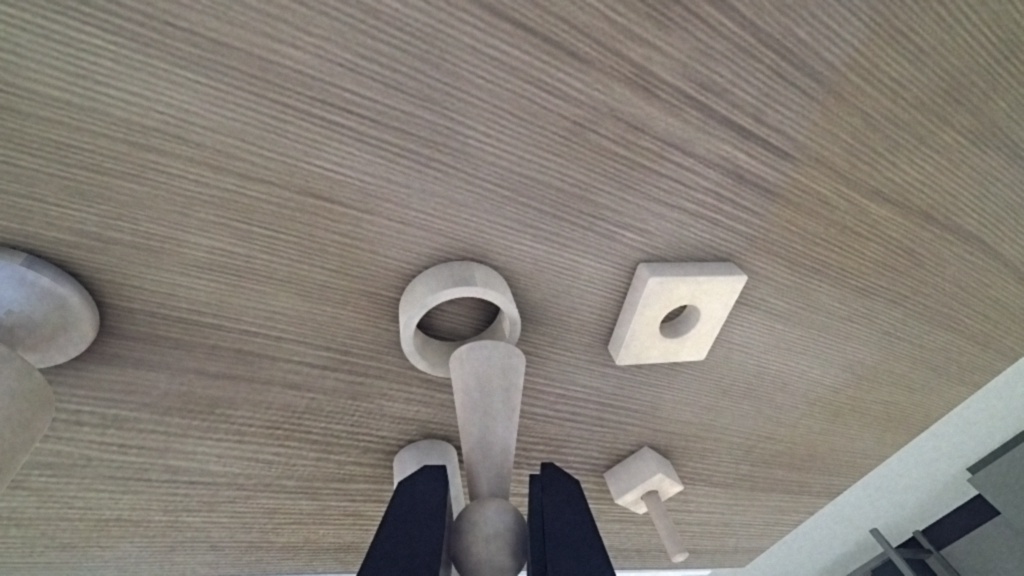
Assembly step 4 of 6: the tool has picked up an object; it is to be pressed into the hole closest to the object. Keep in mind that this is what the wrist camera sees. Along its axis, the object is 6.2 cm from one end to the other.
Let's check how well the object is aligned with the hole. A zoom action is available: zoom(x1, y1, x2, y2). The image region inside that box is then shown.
zoom(280, 96, 760, 576)
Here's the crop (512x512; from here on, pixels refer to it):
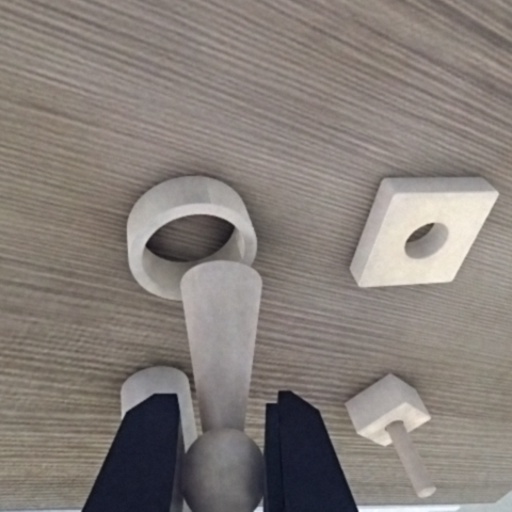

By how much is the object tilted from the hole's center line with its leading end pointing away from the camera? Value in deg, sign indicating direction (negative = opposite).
-9.2

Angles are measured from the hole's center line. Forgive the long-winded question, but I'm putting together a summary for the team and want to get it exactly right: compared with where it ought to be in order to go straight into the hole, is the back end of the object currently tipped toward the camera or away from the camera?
Away

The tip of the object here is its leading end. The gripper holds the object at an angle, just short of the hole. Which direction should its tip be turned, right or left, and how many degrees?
Left, 11.3 degrees

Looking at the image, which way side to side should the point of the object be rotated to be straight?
Left

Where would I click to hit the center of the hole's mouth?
x=194, y=256

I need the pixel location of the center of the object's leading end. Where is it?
x=221, y=283

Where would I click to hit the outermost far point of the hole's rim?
x=203, y=291

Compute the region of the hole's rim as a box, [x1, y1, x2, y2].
[142, 215, 245, 293]

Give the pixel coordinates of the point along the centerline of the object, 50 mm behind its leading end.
x=223, y=464

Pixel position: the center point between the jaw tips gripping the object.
x=224, y=418

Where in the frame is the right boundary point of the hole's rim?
x=245, y=243

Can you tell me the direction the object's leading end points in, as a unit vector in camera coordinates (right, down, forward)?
[-0.04, -0.73, 0.68]

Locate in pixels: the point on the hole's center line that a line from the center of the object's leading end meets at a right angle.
x=201, y=287

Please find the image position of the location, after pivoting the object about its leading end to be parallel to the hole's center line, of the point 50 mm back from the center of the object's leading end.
x=262, y=443

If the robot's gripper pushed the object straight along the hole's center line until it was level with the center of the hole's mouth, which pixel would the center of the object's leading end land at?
x=213, y=253

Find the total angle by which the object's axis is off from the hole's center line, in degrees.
14.6°
